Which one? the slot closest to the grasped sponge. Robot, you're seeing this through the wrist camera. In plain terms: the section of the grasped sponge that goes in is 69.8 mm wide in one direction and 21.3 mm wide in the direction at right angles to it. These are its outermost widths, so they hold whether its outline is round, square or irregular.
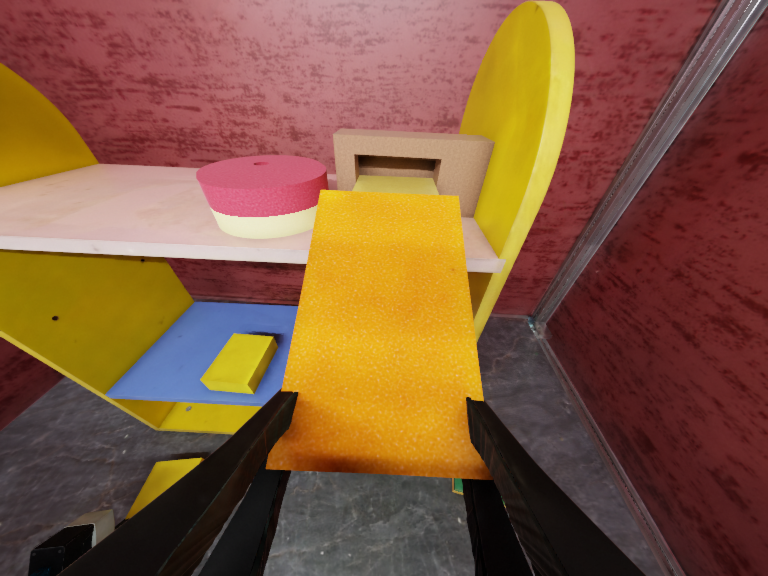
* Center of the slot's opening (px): (396, 171)
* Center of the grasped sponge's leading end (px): (389, 207)
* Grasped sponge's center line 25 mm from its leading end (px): (387, 245)
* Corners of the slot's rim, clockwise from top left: (354, 154), (441, 158), (436, 187), (355, 183)
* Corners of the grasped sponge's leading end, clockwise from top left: (320, 189), (458, 194), (447, 222), (329, 218)
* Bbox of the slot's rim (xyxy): [354, 154, 441, 187]
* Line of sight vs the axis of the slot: 13°
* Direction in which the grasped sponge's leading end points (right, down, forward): [0.04, -0.91, 0.40]
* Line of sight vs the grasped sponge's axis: 47°
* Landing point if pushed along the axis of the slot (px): (390, 168)
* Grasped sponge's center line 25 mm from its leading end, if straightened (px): (388, 227)
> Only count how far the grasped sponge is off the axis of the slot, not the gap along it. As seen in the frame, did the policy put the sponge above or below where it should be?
Above
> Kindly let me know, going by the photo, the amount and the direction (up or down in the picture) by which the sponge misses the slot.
Up, 2.4 mm
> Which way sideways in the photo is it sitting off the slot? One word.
left
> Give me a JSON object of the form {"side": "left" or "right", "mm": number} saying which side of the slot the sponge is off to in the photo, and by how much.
{"side": "left", "mm": 5.6}
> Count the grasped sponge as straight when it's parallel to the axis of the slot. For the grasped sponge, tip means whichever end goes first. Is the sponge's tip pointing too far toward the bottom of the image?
No
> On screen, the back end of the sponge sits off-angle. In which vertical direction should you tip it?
Up
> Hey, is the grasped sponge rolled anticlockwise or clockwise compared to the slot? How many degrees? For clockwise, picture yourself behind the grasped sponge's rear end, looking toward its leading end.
Anticlockwise, 1°
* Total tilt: 26°
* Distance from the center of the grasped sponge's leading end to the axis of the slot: 6.1 mm
